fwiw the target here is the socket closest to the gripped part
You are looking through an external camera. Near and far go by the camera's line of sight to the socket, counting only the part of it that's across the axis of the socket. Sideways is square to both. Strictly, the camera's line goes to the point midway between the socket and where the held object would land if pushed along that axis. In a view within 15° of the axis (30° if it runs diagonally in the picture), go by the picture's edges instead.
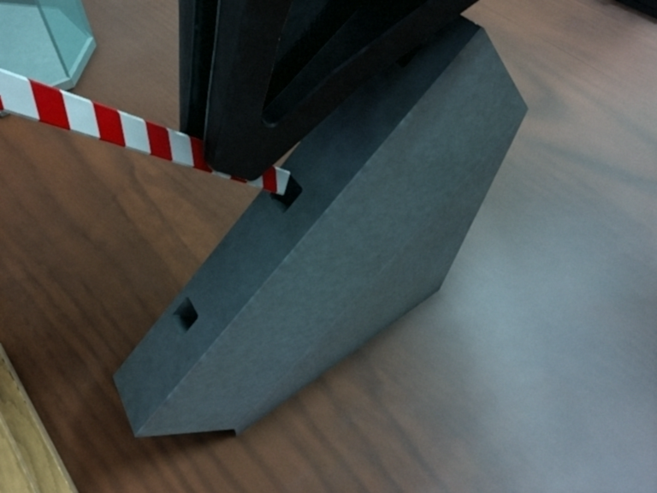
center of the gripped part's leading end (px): (279, 181)
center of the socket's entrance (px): (285, 192)
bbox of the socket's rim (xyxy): [268, 171, 303, 214]
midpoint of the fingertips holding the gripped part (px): (215, 160)
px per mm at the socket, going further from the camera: 2.5
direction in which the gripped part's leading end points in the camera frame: [0.61, 0.13, 0.78]
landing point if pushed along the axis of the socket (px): (293, 188)
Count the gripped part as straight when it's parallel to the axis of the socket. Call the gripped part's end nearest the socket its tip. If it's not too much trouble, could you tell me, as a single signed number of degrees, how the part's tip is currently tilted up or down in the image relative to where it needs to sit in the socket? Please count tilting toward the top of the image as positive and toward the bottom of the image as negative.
+6.6°
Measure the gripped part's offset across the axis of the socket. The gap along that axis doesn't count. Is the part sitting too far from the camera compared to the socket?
No
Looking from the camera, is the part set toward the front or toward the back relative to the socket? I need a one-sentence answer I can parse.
It is set toward the front.
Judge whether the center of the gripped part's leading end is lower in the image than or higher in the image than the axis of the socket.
higher
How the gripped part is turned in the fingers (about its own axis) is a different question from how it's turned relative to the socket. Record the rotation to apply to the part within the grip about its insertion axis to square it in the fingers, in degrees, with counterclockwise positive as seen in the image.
-14.2°
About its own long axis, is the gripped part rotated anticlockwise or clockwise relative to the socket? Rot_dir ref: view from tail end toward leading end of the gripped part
anticlockwise
